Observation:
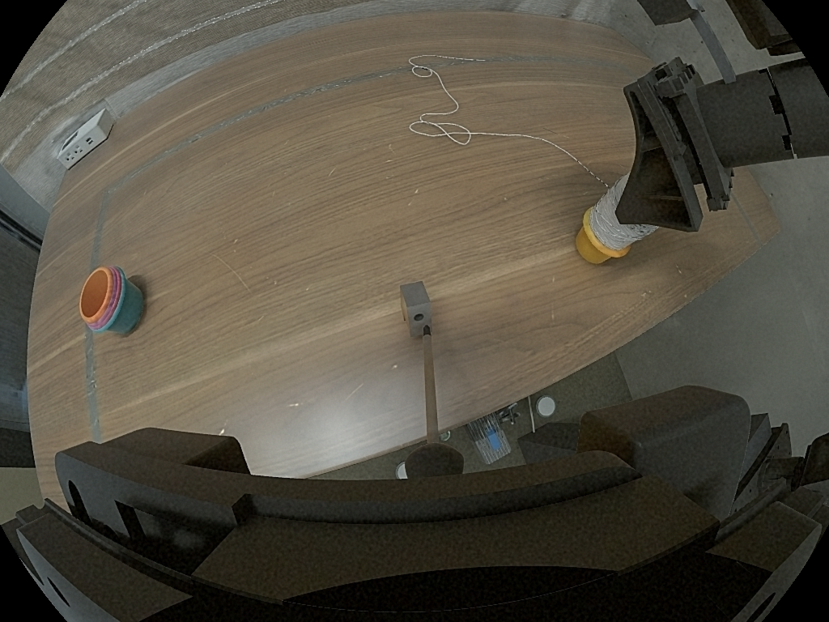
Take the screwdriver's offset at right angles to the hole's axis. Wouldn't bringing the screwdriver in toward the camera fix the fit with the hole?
Yes
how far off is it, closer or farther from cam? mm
farther, 8 mm
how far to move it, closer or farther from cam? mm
closer, 8 mm
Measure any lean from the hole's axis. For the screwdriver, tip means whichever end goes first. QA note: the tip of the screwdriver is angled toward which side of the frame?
Right
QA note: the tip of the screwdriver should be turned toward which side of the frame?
Left
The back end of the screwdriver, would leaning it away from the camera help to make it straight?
Yes
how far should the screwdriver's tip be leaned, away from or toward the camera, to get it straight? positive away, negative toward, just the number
-13°
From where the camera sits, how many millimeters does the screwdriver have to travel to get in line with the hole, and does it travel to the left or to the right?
3 mm, to the left
